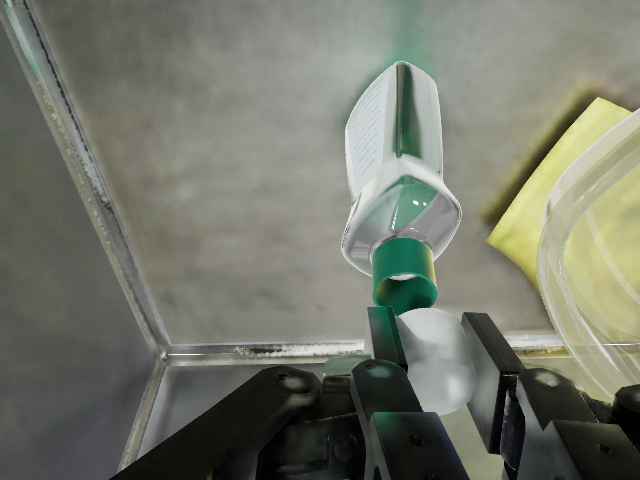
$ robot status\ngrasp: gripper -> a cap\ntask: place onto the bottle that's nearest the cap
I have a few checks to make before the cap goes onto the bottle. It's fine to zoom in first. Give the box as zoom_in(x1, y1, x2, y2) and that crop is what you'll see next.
zoom_in(300, 210, 550, 460)
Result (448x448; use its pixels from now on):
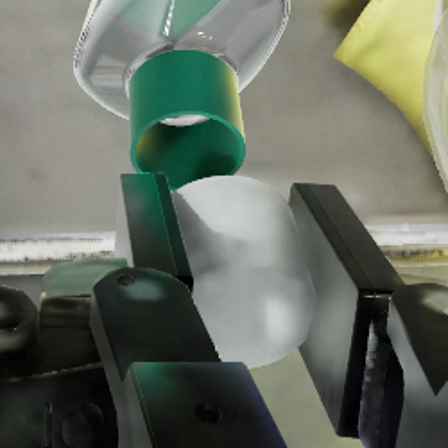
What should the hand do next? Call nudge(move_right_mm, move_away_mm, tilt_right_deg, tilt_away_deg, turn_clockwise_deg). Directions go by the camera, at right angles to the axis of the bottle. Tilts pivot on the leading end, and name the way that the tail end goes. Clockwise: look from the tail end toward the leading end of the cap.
nudge(-4.3, 2.8, -4, 5, 0)
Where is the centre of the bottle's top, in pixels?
(187, 153)
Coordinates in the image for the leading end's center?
(220, 229)
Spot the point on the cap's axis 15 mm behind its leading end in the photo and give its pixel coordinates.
(235, 301)
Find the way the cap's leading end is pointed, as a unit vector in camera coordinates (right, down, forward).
[0.00, -0.57, 0.82]
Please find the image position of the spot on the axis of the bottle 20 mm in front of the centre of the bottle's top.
(194, 242)
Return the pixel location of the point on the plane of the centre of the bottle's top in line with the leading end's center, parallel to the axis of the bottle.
(211, 139)
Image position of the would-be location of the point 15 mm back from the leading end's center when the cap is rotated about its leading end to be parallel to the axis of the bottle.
(229, 308)
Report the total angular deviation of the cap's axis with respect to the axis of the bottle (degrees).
7°
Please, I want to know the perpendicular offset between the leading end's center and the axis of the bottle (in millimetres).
5 mm
